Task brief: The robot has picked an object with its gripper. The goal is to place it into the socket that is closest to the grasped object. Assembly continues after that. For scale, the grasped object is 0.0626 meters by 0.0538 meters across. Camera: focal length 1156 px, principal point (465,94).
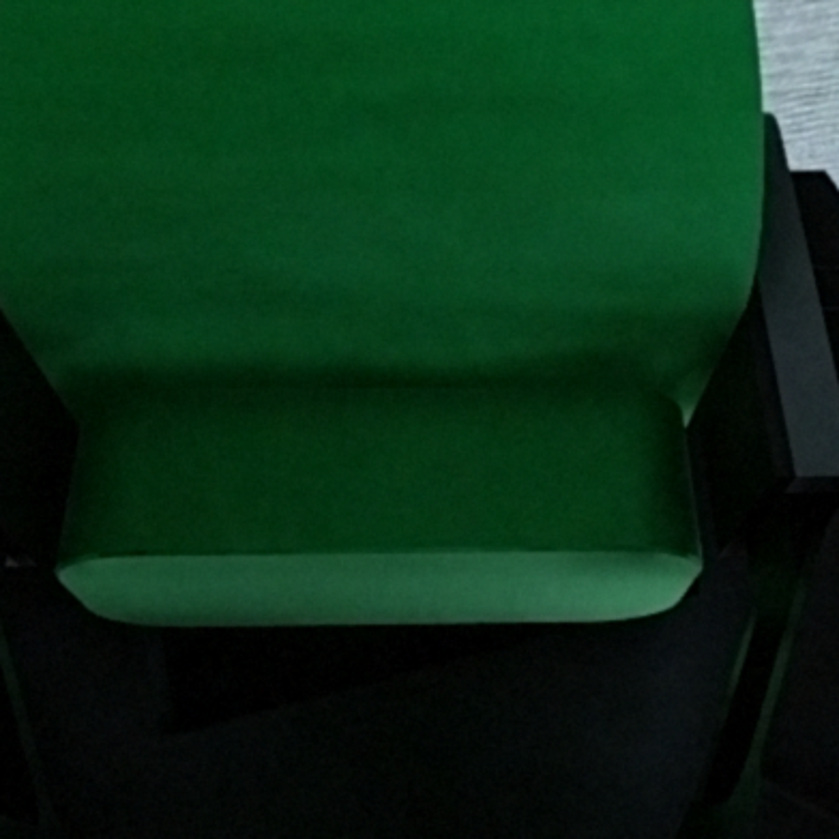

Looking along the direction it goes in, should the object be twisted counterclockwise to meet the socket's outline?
Yes.
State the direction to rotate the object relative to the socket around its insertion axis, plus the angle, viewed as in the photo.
counterclockwise, 13.4°
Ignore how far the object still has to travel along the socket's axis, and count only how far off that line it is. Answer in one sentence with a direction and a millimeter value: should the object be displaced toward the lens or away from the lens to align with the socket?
It should be displaced 3 mm toward the lens.
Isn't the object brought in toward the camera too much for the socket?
No
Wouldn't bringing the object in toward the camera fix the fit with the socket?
Yes
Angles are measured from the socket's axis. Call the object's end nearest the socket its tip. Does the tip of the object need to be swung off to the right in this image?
No.
